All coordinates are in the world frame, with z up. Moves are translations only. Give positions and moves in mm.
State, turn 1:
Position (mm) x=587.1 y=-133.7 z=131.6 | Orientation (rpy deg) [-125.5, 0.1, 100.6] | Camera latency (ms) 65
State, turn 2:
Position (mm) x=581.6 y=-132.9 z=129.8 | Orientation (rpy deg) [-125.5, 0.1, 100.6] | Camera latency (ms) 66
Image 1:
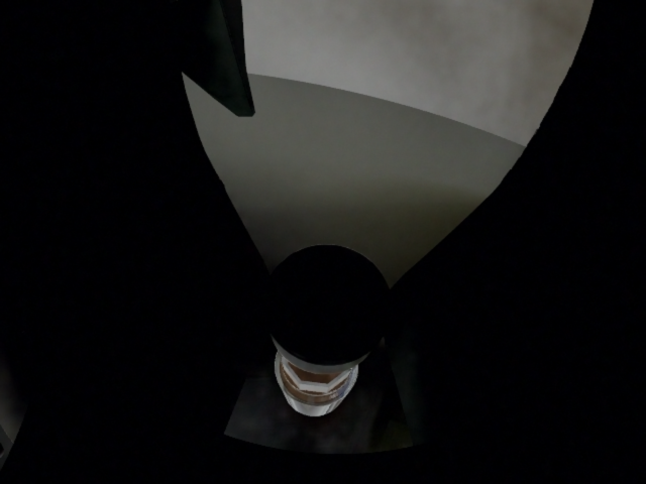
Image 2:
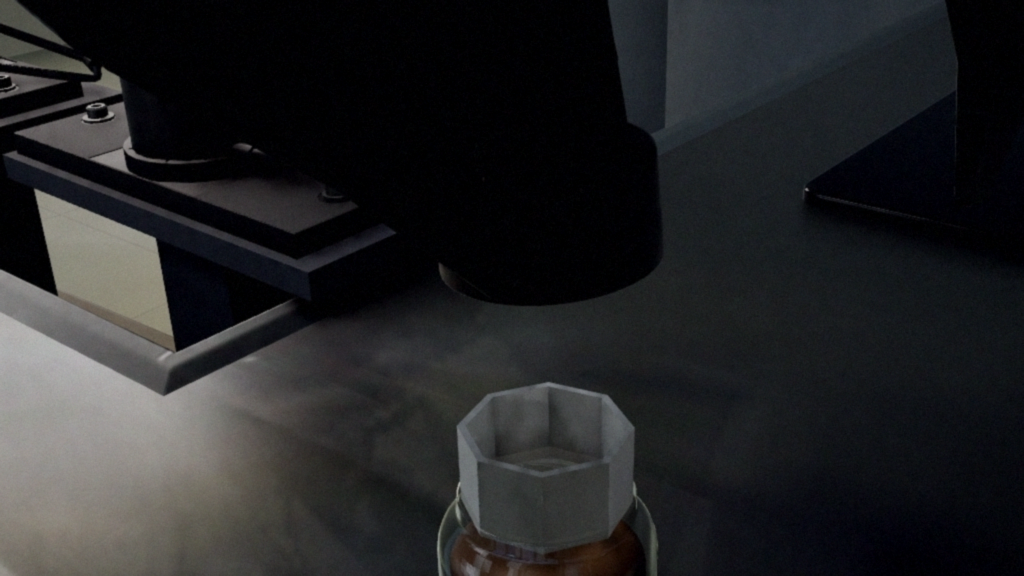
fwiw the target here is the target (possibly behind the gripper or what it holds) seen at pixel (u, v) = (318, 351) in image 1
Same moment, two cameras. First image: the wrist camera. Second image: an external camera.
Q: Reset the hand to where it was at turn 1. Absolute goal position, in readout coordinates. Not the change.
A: x=587.1 y=-133.7 z=131.6
